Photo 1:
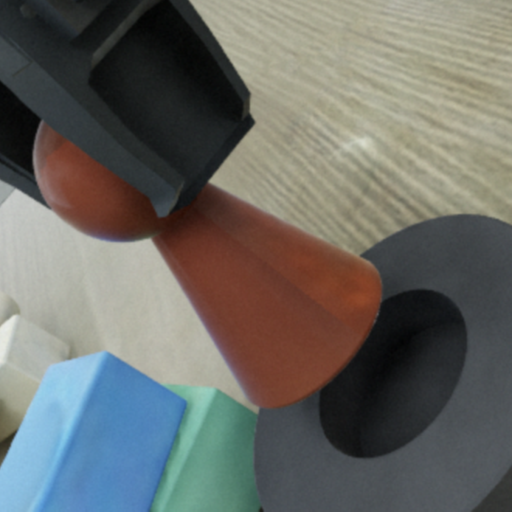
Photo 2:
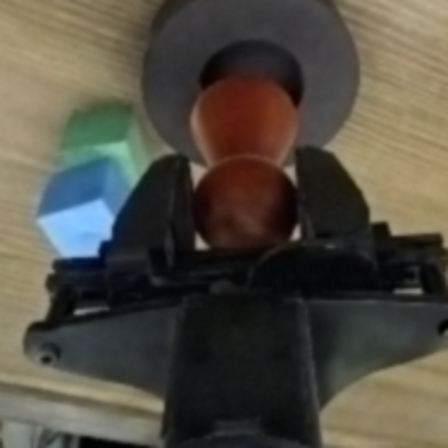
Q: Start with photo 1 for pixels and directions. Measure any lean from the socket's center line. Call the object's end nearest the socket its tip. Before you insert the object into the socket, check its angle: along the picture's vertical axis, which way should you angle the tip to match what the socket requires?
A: Up

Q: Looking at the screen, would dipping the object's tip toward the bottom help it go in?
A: No

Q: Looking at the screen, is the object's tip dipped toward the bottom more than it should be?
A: Yes

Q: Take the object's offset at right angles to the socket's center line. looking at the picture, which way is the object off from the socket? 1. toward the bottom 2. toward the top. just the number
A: 1

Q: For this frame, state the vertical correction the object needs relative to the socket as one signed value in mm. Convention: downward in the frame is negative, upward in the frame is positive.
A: +4 mm

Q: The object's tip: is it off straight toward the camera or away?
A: Toward, by 5°.

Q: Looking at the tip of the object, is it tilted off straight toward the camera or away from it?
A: Toward

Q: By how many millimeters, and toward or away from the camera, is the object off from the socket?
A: 3 mm away from the camera.

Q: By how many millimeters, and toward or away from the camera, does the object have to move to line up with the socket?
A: 3 mm toward the camera.

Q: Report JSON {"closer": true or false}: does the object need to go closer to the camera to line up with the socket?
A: {"closer": true}
